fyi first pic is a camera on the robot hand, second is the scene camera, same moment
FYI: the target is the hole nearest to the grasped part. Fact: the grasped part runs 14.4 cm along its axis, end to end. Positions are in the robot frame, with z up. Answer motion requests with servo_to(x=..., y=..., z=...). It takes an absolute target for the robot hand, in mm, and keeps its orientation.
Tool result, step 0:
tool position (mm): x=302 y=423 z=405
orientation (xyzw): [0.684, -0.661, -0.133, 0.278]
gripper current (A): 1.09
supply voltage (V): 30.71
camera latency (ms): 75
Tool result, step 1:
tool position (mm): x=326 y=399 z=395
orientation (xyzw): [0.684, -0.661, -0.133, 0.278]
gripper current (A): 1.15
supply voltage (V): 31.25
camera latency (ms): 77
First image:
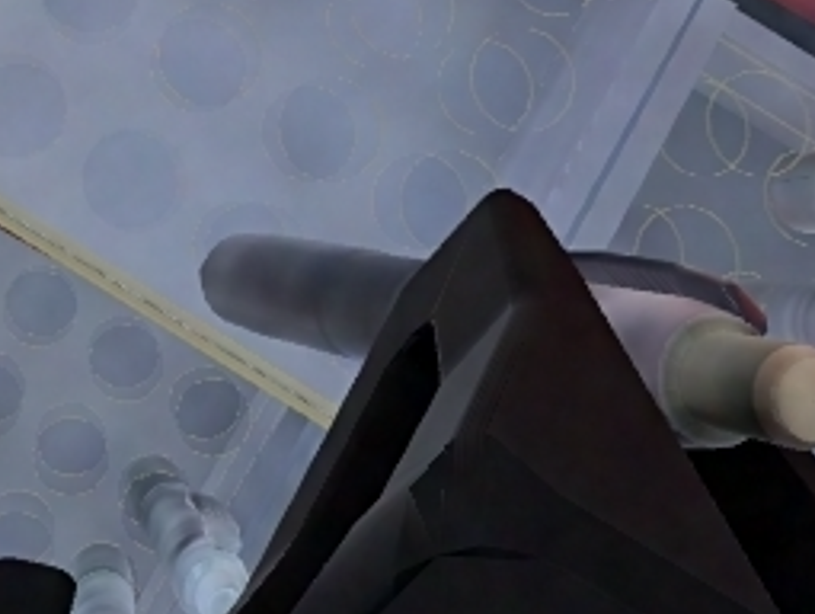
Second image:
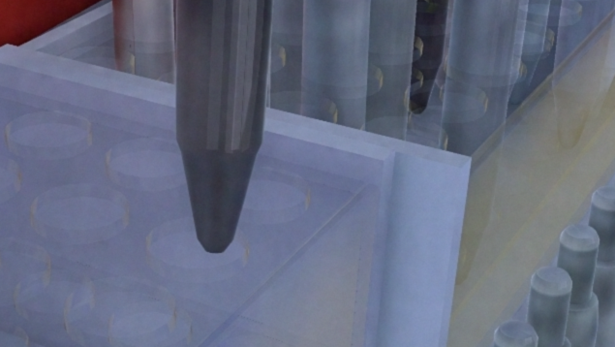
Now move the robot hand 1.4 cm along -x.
servo_to(x=312, y=399, z=395)
